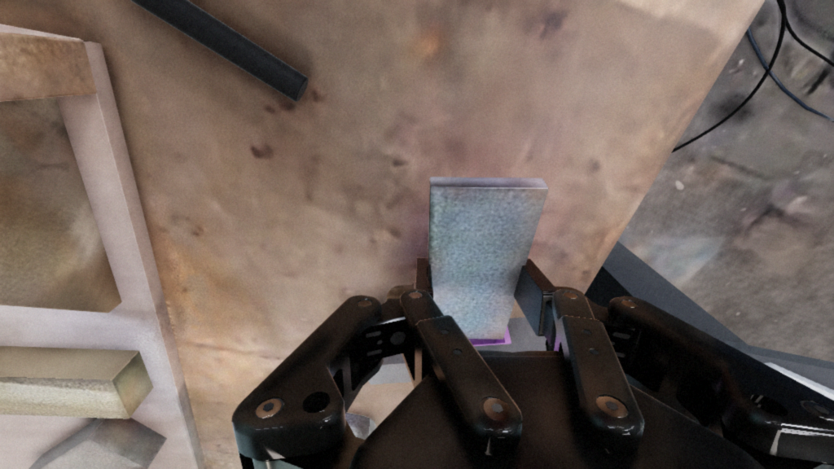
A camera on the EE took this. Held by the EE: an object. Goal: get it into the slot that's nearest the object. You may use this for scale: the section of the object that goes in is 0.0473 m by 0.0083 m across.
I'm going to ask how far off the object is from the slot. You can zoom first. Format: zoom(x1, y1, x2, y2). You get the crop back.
zoom(350, 160, 600, 410)
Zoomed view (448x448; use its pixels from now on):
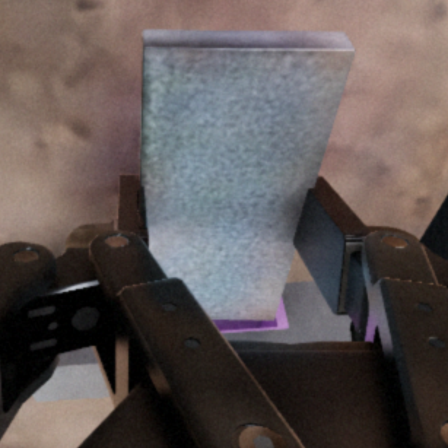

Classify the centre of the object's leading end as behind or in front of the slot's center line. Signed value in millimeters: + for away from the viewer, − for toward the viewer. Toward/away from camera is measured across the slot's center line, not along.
0

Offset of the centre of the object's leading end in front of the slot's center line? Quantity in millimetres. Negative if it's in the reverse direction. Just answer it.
0

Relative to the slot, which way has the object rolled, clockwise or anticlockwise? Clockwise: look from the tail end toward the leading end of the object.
Clockwise

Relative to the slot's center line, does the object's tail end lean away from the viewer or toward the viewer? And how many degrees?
Away, 12°

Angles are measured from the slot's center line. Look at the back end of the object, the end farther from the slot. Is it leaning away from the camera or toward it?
Away

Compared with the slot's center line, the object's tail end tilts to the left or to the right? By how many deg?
Right, 1°
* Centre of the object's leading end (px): [204, 310]
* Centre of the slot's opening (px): [203, 316]
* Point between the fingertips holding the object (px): [218, 203]
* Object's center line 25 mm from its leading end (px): [211, 265]
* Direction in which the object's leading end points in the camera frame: [0.00, 0.76, 0.65]
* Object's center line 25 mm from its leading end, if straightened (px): [208, 279]
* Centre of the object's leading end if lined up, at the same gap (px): [204, 309]
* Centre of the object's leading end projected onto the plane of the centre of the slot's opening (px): [203, 316]
